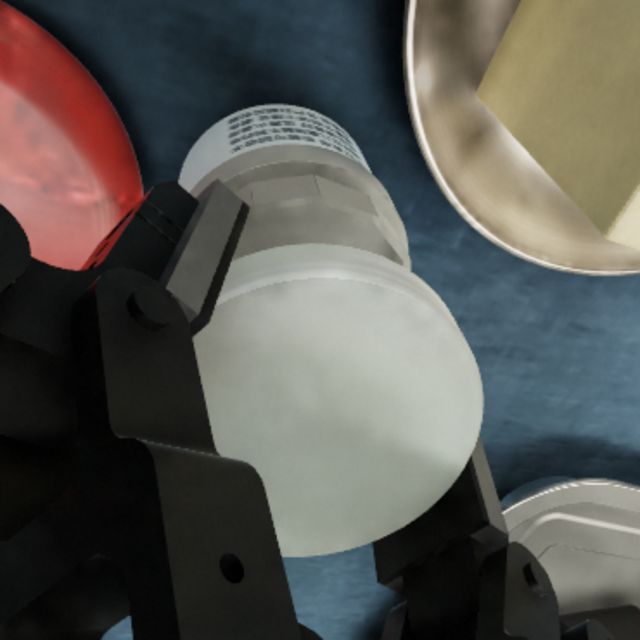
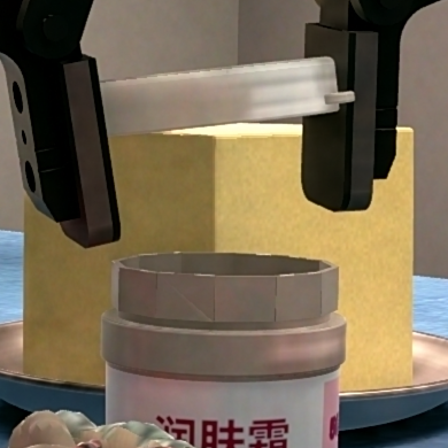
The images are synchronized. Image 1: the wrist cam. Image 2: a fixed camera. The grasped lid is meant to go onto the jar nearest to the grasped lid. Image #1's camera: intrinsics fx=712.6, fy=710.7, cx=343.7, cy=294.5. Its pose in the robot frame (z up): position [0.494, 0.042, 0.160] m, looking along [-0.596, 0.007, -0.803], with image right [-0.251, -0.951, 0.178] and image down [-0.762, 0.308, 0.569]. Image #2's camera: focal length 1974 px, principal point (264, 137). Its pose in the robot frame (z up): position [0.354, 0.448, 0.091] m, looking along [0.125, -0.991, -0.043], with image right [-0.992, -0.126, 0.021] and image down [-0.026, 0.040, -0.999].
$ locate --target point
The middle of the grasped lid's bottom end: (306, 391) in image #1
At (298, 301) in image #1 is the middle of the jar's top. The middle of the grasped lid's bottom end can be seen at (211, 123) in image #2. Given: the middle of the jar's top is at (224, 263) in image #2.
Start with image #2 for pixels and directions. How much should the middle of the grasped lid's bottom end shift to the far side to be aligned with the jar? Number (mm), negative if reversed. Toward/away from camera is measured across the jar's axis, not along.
+1.1

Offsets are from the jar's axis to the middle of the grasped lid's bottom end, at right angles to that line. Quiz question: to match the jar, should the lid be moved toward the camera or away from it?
Away from it

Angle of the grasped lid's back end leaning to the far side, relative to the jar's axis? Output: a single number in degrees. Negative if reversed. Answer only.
+1

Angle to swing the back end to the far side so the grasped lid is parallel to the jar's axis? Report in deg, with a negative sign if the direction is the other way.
-1

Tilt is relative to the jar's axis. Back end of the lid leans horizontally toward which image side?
Left

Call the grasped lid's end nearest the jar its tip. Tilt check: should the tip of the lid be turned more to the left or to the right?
left

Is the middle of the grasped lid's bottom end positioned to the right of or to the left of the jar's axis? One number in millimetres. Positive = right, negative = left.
-3.2

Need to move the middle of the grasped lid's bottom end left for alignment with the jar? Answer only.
No
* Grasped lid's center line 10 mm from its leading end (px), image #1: (313, 430)
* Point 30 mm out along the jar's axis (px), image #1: (322, 407)
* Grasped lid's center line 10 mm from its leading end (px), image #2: (205, 74)
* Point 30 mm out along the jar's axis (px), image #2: (227, 116)
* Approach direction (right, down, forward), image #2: [-0.02, 1.00, 0.04]
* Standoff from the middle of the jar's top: 28.4 mm
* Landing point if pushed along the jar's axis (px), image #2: (208, 263)
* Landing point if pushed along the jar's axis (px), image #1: (286, 291)
